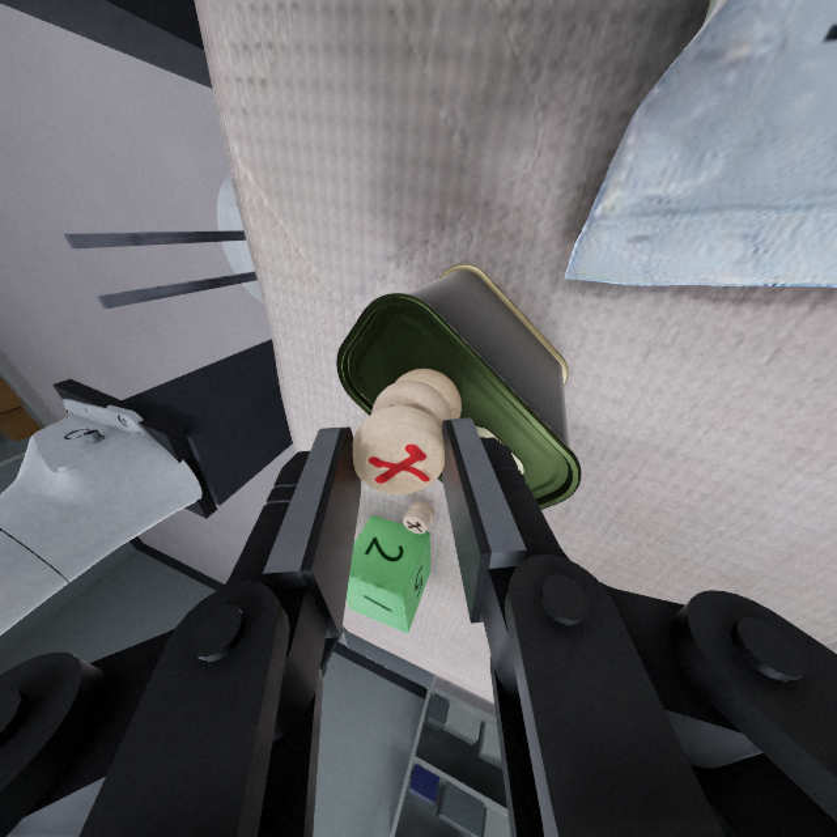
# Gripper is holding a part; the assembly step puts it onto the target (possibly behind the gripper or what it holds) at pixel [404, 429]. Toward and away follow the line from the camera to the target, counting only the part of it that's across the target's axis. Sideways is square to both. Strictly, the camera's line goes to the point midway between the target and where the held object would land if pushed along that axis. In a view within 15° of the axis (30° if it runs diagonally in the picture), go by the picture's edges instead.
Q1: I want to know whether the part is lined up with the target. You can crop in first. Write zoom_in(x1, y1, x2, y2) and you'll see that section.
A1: zoom_in(320, 350, 490, 520)
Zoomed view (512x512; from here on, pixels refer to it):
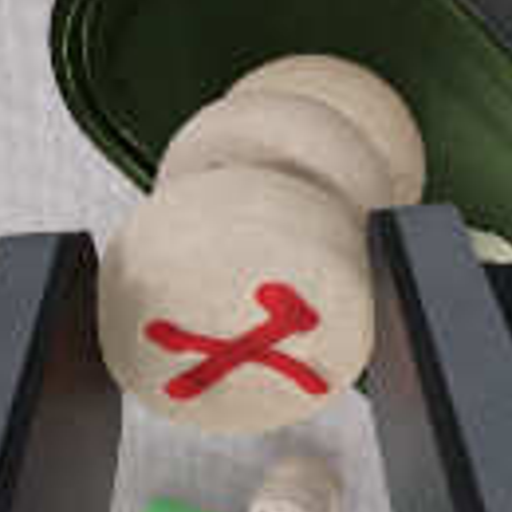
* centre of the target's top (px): [254, 236]
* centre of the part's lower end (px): [237, 269]
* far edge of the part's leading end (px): [187, 355]
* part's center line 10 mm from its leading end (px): [239, 343]
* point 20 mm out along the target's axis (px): [158, 372]
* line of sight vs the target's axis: 41.8 deg
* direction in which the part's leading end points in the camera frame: [-0.07, -0.56, 0.83]
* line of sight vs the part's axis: 37.9 deg
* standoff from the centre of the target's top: 5.6 mm
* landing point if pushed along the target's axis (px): [260, 236]
